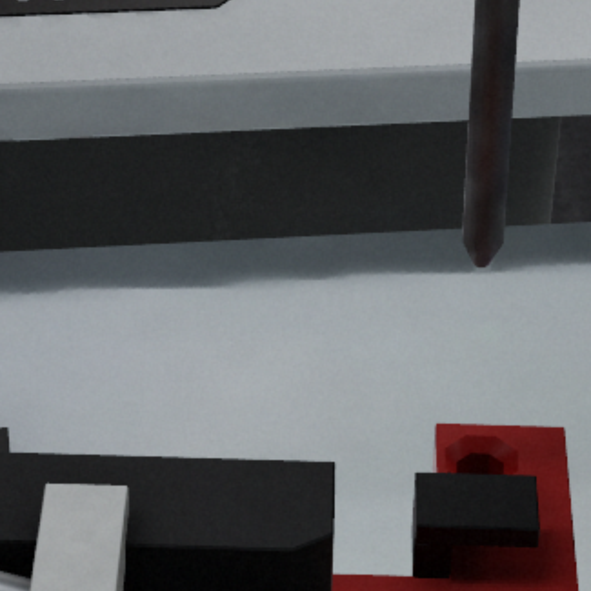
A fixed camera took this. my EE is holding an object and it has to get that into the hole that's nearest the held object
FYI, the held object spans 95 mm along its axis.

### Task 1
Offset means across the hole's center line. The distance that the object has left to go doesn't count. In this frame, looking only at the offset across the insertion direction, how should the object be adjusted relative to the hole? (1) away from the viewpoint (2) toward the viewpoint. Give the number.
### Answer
2
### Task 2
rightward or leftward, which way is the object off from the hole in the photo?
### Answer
leftward
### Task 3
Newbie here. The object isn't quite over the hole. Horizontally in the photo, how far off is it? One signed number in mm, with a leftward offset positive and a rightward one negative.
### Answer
+2.5 mm
